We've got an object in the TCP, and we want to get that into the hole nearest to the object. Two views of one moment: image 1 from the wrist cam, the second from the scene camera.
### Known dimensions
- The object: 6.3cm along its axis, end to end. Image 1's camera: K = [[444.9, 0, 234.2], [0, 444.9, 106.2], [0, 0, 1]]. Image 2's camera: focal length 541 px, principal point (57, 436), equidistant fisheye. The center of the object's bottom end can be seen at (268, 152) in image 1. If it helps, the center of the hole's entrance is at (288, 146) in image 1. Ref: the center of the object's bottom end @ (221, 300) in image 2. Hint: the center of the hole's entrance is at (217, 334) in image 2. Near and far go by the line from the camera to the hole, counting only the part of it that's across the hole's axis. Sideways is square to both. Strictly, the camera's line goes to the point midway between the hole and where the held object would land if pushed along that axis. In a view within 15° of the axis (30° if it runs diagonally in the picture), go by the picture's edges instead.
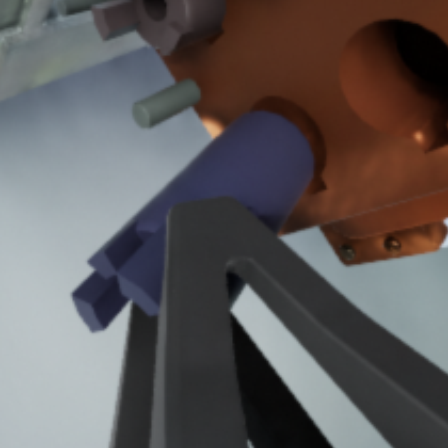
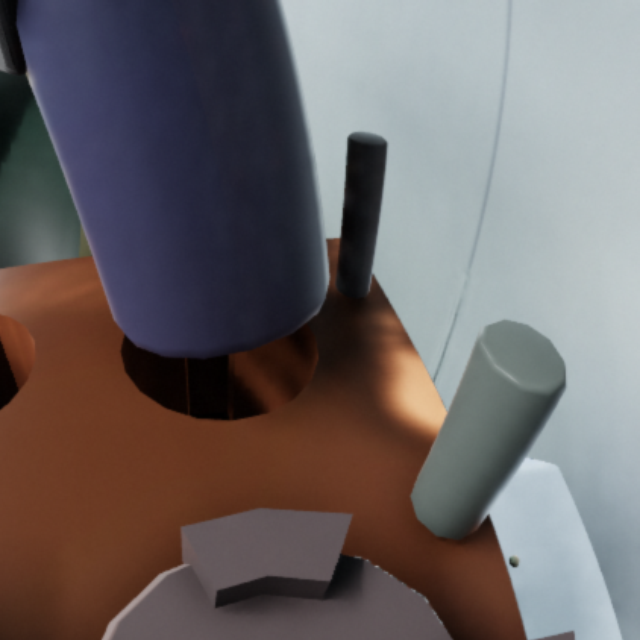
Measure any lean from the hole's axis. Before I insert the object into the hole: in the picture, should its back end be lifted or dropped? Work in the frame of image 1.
Lifted

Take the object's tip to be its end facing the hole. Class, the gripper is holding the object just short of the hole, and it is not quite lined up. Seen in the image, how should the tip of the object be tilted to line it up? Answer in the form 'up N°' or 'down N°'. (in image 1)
down 9°

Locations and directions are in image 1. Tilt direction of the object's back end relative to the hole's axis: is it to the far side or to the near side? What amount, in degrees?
Near side, 7°

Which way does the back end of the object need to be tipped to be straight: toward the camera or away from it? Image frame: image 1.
The back end needs to be tipped away from the camera.
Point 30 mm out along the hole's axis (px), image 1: (222, 197)
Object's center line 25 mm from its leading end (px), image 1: (226, 204)
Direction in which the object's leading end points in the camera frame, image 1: [0.48, -0.44, 0.76]
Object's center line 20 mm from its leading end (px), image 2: (188, 157)
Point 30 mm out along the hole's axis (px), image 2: (206, 136)
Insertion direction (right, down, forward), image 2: [0.21, 0.64, 0.74]
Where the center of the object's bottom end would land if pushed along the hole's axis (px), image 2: (222, 343)
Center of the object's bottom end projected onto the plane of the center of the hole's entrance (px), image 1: (283, 141)

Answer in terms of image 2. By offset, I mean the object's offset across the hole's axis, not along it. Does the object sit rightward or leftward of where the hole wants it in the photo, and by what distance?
Rightward, 0.7 mm
